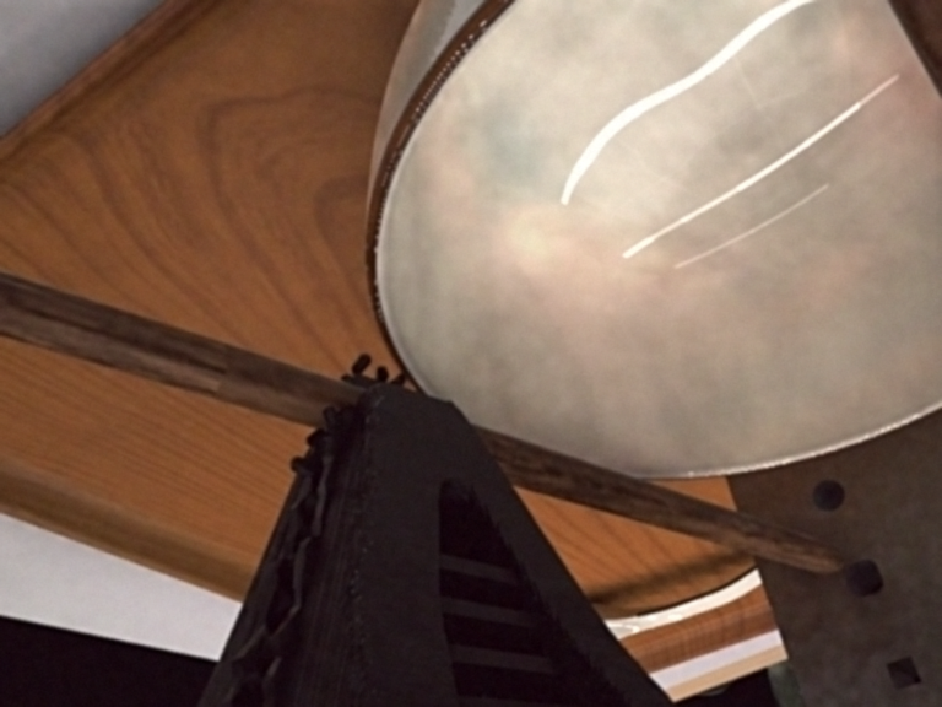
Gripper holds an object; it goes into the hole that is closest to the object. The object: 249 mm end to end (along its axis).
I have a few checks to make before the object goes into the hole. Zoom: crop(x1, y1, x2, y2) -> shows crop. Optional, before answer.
crop(760, 460, 910, 610)
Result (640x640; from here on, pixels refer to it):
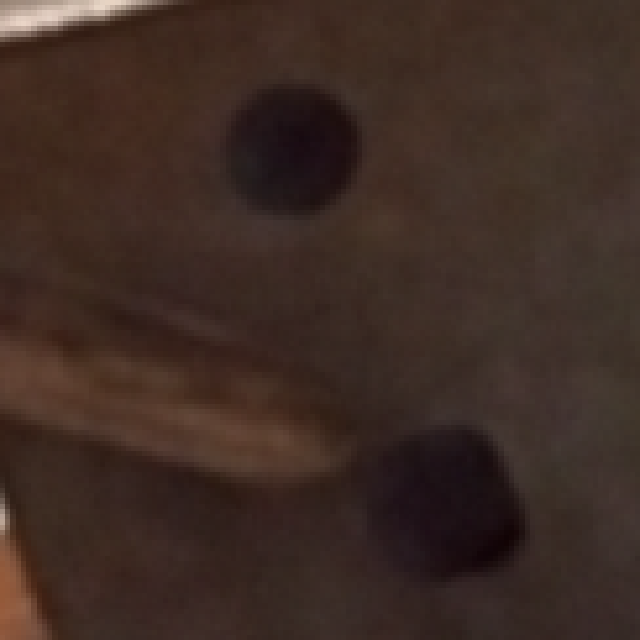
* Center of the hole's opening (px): (440, 504)
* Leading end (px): (298, 423)
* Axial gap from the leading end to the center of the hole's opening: 7.7 mm
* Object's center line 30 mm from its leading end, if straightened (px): (43, 258)
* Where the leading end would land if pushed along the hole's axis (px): (356, 460)
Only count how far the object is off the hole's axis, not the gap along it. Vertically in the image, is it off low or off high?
High
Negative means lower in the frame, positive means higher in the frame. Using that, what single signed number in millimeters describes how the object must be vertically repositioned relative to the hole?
-3.2 mm
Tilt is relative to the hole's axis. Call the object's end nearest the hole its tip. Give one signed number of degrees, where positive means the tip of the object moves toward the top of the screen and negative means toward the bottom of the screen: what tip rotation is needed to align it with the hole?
-7
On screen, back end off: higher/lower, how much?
Lower, 7°
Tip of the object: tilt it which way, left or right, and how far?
2° to the left
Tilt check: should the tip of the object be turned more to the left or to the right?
left
